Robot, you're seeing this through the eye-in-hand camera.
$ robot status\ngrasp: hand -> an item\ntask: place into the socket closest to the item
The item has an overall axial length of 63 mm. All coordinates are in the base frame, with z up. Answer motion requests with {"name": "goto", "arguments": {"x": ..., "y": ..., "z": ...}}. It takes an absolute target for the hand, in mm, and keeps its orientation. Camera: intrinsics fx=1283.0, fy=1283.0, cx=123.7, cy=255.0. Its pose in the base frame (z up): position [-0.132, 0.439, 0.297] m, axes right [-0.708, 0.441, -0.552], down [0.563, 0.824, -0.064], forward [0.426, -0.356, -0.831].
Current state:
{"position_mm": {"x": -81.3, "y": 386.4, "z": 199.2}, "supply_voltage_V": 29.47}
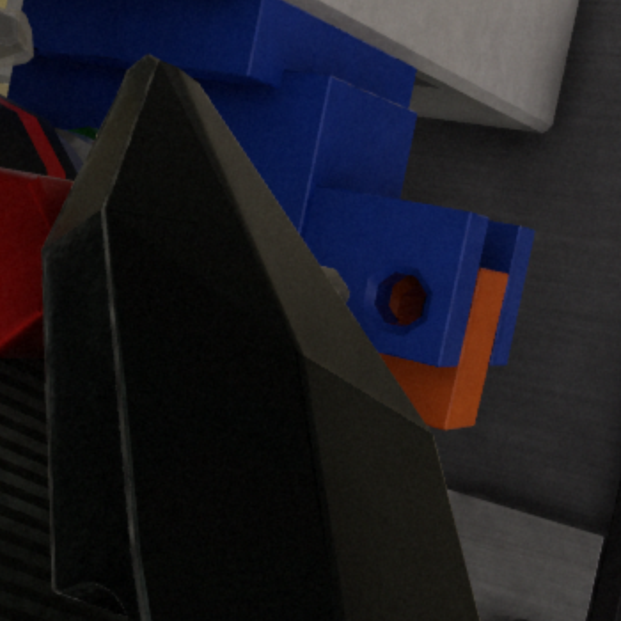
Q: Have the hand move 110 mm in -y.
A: {"name": "goto", "arguments": {"x": -81.3, "y": 276.4, "z": 199.2}}
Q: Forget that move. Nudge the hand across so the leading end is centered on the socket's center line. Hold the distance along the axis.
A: {"name": "goto", "arguments": {"x": -77.9, "y": 383.7, "z": 199.2}}
